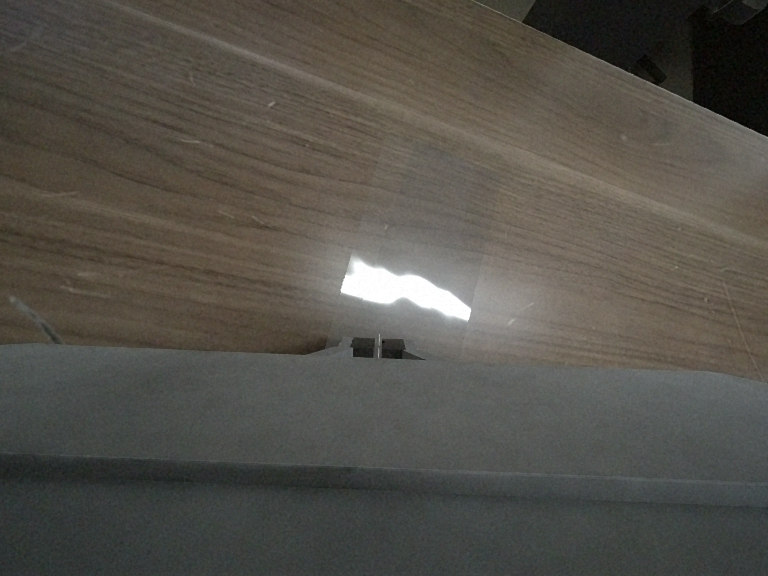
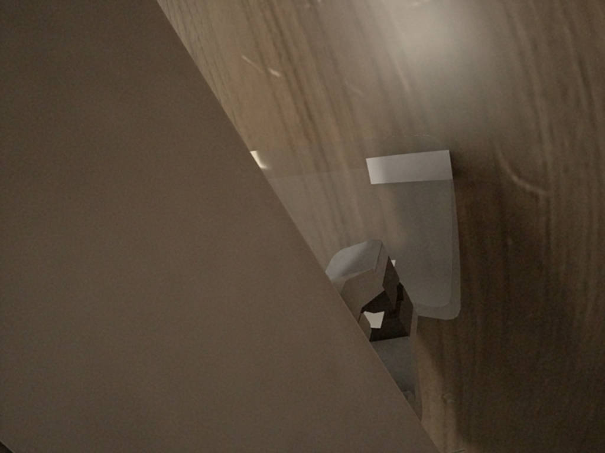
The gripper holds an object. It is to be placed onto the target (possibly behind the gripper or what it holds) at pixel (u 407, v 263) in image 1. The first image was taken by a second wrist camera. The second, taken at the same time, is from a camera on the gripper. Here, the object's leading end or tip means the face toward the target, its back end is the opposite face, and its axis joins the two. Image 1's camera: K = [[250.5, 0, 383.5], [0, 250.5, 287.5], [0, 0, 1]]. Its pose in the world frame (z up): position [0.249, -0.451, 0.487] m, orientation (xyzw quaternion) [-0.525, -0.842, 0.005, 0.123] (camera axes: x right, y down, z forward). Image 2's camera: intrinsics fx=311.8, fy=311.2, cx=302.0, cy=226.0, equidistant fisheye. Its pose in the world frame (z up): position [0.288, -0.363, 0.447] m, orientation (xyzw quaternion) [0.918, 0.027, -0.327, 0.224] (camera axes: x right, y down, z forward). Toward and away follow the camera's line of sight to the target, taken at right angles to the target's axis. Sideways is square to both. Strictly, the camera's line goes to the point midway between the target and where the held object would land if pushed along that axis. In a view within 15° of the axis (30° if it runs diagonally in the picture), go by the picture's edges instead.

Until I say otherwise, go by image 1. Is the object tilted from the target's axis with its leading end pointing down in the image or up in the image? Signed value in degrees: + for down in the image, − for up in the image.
+1
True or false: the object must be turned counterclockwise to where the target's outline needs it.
True
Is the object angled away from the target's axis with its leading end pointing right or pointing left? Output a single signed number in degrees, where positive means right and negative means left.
-1
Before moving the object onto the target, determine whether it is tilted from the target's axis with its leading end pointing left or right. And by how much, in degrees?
1° left
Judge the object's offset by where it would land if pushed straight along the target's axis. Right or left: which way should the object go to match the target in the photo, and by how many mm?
Left, 11.9 mm
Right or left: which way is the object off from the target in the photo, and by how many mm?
Right, 11.9 mm
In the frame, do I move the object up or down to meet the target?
up
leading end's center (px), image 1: (429, 267)
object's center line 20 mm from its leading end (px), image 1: (445, 257)
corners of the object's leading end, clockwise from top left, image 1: (417, 136), (501, 175), (444, 421), (332, 390)
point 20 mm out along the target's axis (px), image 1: (419, 253)
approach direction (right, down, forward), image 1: [-0.20, 0.14, 0.97]
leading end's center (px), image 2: (277, 215)
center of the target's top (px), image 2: (289, 238)
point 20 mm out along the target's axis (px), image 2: (259, 257)
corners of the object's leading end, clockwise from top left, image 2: (181, 162), (447, 133), (450, 309), (207, 251)
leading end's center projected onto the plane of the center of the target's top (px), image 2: (281, 213)
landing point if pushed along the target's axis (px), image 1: (427, 268)
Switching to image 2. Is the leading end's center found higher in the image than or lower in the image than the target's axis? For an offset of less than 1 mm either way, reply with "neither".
higher
